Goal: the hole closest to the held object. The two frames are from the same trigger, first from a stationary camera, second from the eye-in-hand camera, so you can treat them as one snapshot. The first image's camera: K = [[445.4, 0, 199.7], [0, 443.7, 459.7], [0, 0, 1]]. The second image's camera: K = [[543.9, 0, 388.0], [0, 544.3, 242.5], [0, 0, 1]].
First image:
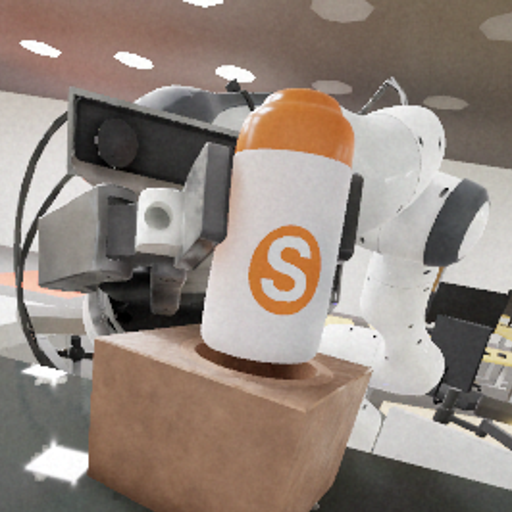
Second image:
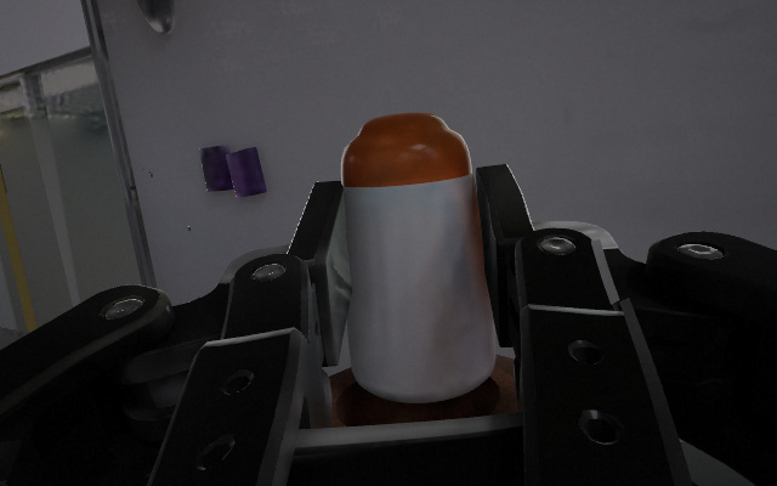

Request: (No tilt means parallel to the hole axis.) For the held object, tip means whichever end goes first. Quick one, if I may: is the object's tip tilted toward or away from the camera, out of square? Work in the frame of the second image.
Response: Away
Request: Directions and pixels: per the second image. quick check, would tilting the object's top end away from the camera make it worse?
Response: no
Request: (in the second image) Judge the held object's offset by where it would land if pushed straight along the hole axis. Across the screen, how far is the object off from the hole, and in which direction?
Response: 2.3 mm to the right
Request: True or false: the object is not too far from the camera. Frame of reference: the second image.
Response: False
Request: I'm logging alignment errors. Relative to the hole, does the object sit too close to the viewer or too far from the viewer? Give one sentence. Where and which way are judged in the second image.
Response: It sits too far from the viewer.
